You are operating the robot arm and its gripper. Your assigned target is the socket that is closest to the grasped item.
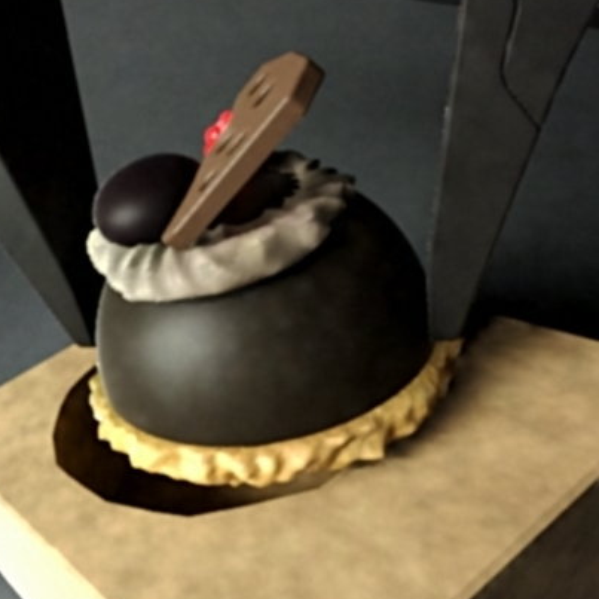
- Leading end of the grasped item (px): [268, 374]
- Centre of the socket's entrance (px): [220, 392]
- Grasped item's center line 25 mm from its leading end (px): [244, 250]
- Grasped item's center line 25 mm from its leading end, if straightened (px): [244, 249]
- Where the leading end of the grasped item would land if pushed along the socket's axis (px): [270, 386]
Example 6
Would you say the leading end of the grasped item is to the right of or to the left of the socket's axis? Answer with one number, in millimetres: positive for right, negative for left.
9.2
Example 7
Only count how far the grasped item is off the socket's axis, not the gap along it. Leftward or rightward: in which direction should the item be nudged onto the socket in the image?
Leftward
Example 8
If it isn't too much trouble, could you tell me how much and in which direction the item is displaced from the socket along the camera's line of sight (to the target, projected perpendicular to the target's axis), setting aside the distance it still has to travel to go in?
1.4 mm toward the camera
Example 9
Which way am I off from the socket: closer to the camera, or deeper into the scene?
Closer to the camera.
